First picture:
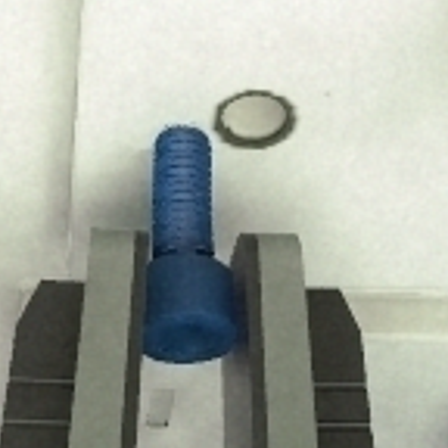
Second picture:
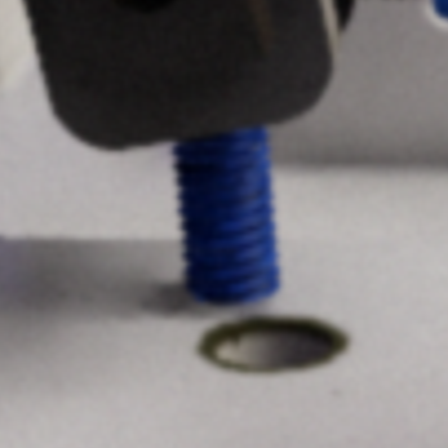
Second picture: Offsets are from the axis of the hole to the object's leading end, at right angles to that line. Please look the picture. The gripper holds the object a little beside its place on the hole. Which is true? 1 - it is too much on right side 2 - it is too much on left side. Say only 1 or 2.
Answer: 2
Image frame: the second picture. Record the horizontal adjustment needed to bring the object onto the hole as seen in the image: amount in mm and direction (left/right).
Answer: 3 mm right
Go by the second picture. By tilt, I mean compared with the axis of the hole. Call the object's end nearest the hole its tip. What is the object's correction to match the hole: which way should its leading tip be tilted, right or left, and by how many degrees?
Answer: Left, 4 degrees
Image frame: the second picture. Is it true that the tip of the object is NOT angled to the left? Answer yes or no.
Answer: yes
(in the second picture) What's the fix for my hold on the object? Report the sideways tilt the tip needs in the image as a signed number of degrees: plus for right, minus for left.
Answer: -4°
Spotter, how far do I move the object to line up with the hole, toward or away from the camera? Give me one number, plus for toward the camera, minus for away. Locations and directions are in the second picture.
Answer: +10 mm
